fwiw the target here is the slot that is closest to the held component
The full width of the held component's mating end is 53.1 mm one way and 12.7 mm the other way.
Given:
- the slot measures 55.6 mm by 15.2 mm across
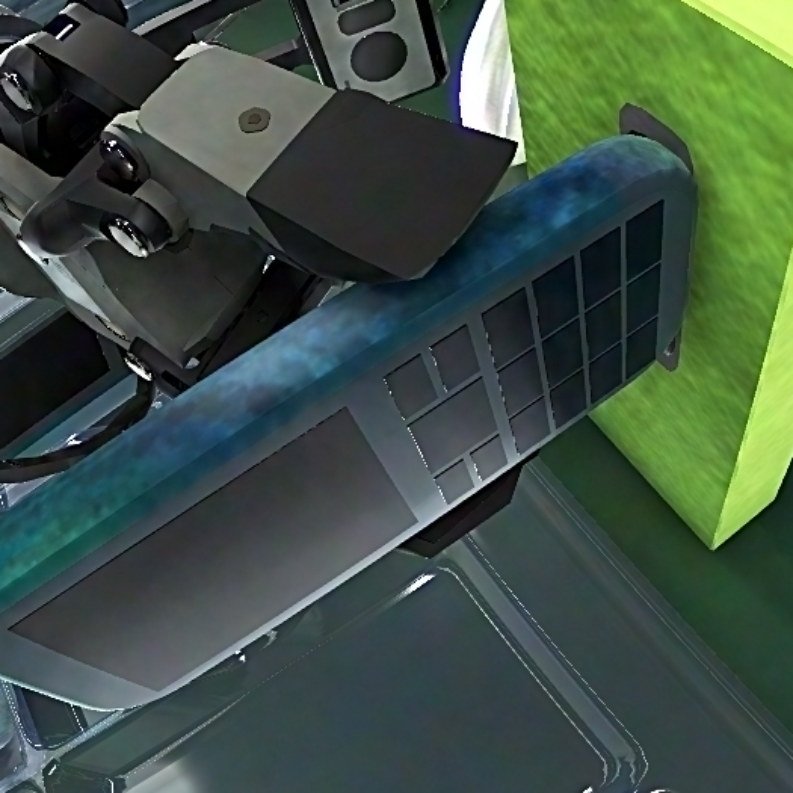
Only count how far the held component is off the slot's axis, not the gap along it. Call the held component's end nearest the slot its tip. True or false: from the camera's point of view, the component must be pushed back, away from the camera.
True
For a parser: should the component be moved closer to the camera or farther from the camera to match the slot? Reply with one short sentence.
It should be moved farther from the camera.
